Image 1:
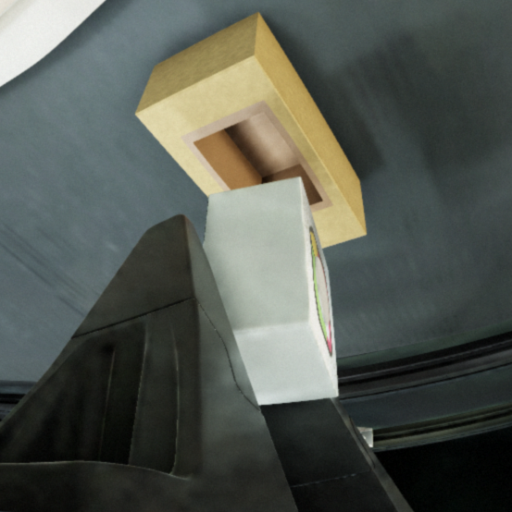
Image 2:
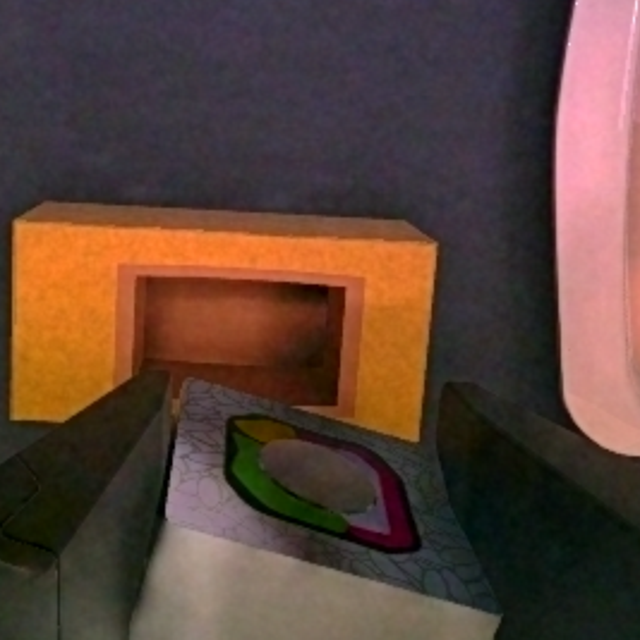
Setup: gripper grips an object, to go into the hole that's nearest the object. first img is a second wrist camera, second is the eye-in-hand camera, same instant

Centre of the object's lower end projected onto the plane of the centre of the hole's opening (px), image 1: (277, 147)
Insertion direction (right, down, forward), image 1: [0.11, -0.68, 0.73]
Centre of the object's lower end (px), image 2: (282, 470)
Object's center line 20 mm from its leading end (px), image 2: (292, 551)
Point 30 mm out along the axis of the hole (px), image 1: (255, 248)
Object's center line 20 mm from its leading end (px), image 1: (275, 303)
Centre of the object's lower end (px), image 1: (274, 235)
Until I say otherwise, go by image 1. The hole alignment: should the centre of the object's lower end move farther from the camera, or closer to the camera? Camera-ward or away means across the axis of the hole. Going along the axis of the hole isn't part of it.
Farther
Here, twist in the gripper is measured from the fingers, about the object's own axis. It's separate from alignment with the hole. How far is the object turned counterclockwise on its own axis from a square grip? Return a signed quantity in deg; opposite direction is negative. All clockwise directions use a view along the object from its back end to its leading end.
-15
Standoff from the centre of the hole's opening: 33.6 mm
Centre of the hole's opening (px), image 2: (237, 341)
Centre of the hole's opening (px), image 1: (261, 173)
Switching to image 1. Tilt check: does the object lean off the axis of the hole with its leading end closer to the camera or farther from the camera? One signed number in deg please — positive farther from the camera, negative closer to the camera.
1
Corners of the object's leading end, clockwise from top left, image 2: (185, 375), (421, 443), (376, 562), (147, 496)
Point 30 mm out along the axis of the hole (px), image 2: (240, 401)
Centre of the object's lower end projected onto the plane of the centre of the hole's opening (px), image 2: (269, 389)
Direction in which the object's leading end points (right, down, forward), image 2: [0.03, -0.19, 0.98]
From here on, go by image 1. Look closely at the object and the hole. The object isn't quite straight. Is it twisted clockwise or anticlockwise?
clockwise
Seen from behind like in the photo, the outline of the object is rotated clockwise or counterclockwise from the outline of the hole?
clockwise
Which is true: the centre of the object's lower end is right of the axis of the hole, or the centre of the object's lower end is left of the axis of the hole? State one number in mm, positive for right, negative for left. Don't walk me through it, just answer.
4.6
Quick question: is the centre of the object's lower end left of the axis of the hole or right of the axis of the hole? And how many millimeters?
4.6 mm right
